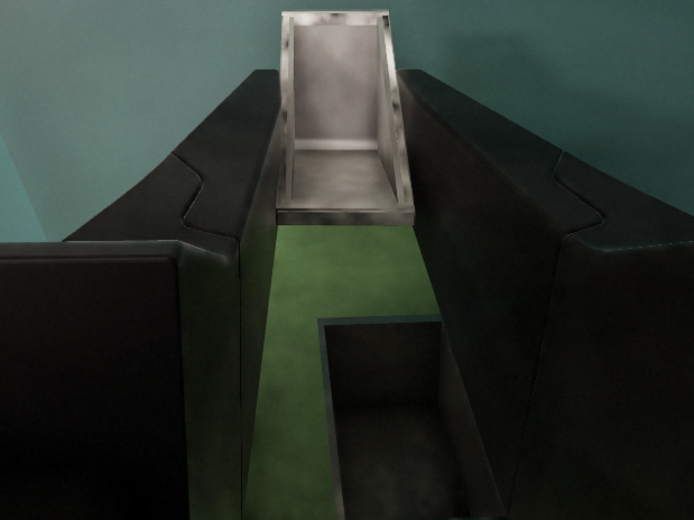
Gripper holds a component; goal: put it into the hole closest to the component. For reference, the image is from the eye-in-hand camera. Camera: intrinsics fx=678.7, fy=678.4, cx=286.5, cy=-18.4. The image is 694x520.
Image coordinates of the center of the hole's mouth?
(401, 405)
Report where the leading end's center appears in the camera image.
(339, 191)
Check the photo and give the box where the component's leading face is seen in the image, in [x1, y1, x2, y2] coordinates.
[275, 162, 415, 229]
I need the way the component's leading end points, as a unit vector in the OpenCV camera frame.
[0.01, 1.00, 0.01]
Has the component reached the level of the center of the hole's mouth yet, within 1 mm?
no
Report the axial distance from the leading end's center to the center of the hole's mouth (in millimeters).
24 mm
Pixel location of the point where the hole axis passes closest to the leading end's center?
(404, 254)
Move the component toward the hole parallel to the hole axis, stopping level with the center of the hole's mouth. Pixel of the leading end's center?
(339, 324)
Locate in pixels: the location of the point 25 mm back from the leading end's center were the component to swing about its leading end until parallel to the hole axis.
(339, 37)
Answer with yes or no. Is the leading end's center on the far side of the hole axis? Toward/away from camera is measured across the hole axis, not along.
yes
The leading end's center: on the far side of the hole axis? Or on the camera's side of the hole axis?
far side
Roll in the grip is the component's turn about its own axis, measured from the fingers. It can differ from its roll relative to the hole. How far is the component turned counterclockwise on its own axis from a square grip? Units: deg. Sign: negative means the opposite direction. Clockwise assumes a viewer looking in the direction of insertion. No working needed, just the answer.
-4
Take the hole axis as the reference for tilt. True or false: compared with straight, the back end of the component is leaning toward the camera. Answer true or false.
false
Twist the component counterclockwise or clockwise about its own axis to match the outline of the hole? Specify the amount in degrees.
counterclockwise, 3°
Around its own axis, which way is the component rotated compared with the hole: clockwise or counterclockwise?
clockwise
